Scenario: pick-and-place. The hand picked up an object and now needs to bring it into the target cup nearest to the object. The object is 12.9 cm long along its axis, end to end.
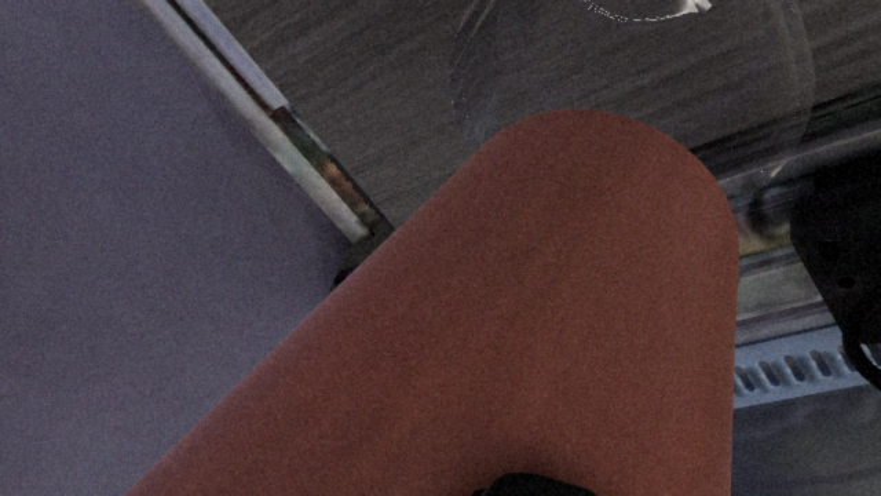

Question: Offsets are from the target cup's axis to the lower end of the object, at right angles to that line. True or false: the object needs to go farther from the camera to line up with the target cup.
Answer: False
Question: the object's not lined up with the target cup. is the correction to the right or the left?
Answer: to the right
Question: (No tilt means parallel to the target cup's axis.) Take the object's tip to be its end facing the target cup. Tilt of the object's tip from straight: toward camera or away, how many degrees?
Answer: Away, 6°
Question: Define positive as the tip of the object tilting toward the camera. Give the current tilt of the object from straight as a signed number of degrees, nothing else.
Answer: -6
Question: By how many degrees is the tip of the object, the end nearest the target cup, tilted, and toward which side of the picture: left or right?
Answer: 9° to the right
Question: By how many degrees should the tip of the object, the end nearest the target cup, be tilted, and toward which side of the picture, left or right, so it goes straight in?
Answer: 9° to the left
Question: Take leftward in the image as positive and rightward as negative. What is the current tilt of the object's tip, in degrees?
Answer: -9°
